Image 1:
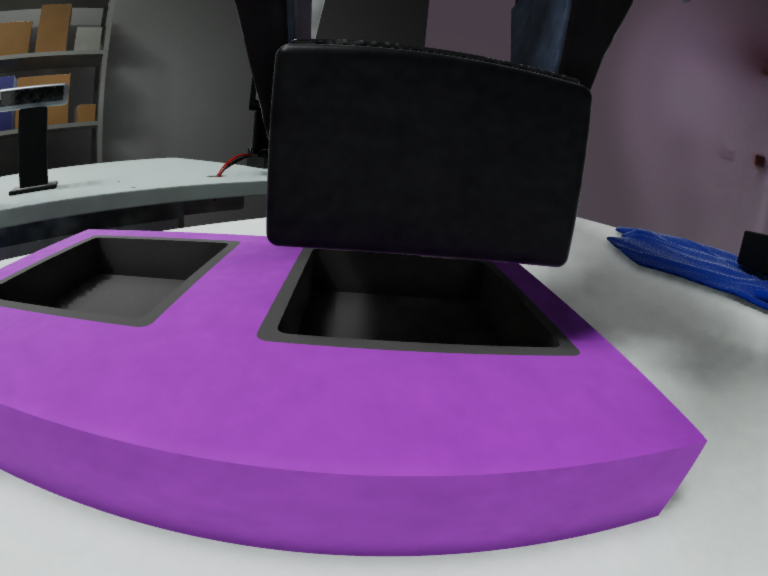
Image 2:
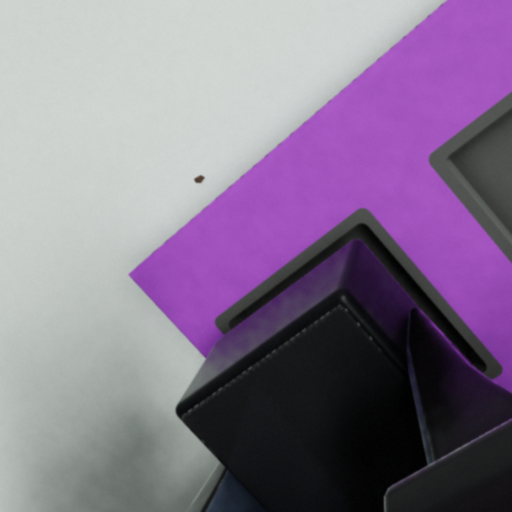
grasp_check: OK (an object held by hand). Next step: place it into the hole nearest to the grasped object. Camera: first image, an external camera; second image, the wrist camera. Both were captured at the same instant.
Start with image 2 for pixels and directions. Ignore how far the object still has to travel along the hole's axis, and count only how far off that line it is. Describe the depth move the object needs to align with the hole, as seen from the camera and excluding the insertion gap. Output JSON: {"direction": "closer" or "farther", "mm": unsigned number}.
{"direction": "farther", "mm": 3}
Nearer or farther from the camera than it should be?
nearer
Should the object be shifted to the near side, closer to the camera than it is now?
No
